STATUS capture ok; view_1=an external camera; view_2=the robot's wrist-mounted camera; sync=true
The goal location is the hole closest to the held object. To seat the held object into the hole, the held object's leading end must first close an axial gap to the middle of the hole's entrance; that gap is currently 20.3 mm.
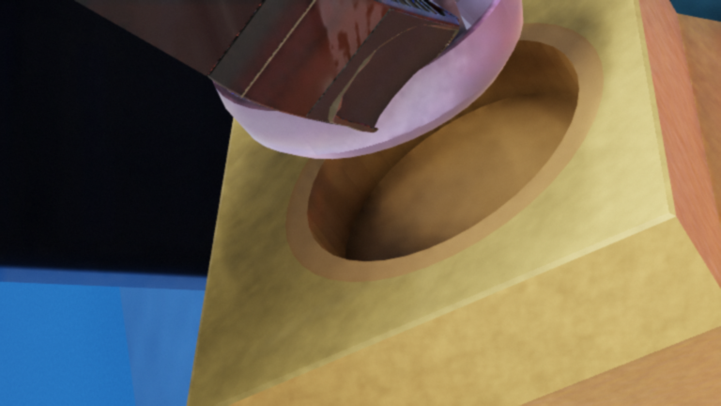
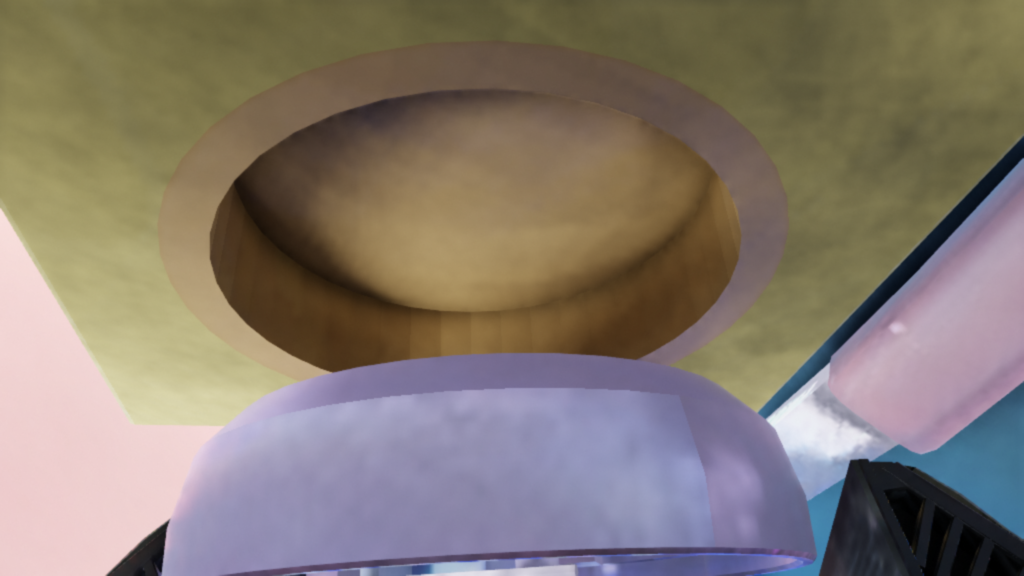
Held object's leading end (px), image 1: [386, 76]
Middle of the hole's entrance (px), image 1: [439, 146]
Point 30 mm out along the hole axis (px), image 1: [365, 40]
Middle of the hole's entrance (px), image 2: [480, 282]
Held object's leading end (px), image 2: [488, 429]
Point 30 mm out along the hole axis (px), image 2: [487, 517]
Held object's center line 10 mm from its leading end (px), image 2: [491, 521]
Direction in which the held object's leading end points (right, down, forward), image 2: [-0.05, -0.92, 0.39]
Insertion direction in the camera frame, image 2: [-0.05, -0.84, 0.55]
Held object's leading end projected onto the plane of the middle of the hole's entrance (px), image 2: [483, 278]
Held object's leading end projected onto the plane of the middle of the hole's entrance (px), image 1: [435, 146]
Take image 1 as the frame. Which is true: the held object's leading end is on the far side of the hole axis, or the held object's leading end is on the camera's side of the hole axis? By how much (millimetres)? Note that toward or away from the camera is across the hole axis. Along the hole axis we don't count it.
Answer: Far side, 0.5 mm
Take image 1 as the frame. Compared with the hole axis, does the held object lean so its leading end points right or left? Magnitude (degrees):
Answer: Left, 10°
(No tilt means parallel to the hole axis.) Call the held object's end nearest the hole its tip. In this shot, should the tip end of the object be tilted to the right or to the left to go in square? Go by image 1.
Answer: It should be tilted to the right.
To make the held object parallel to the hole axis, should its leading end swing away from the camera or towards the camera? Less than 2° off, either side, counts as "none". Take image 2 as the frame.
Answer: Away
